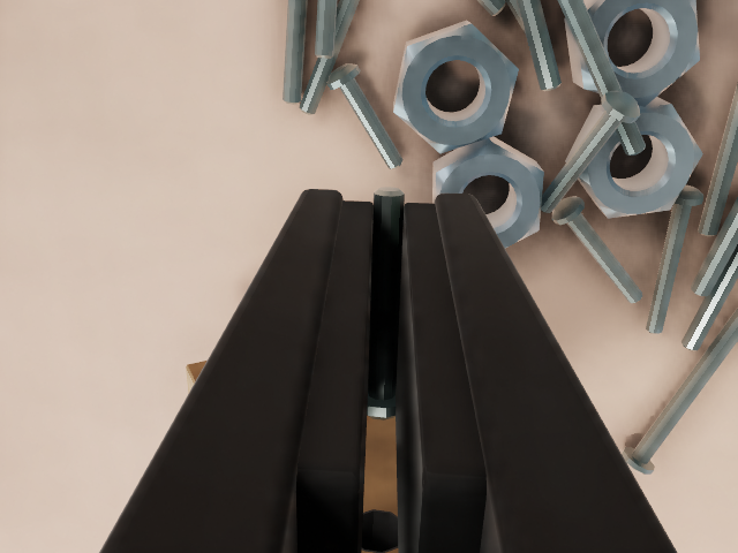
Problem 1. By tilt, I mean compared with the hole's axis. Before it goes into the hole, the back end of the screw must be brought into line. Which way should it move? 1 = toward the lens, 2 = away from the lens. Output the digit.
1
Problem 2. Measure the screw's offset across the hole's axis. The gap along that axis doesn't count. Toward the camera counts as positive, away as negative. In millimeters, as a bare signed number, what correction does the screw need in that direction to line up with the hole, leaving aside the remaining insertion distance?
-3.8
